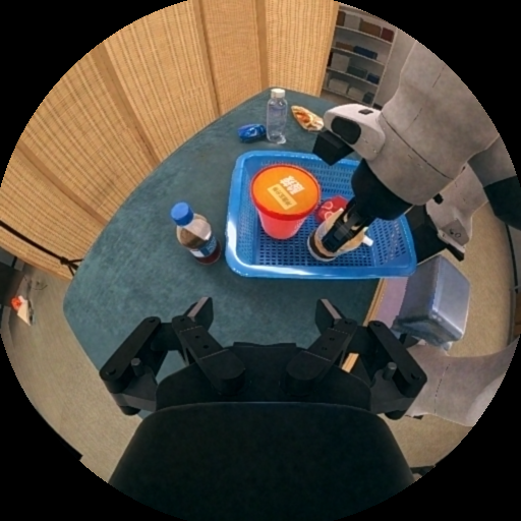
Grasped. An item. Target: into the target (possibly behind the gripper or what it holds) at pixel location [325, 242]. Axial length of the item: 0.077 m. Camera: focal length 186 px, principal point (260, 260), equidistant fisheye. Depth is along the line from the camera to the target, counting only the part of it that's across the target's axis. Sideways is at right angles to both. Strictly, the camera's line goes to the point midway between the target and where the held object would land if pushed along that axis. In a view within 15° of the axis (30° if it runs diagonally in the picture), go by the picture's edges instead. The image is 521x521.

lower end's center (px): (329, 240)
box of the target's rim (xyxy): [310, 228, 340, 257]
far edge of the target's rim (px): (333, 231)
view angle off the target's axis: 31°
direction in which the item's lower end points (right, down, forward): [-0.11, 0.18, 0.98]
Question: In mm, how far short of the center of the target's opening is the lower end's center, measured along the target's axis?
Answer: Unclear from this far: probably 0 to 37 mm. A closer look would help.
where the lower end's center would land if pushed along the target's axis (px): (327, 243)
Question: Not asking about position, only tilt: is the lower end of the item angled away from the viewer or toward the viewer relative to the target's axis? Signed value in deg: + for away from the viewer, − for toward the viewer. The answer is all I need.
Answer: 2
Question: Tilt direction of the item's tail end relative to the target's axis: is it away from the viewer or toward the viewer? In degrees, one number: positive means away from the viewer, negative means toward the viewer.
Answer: -2
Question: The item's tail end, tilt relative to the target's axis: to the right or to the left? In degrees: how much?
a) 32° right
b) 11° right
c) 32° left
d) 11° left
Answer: b
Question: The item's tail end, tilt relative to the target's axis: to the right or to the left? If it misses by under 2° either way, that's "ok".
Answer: right
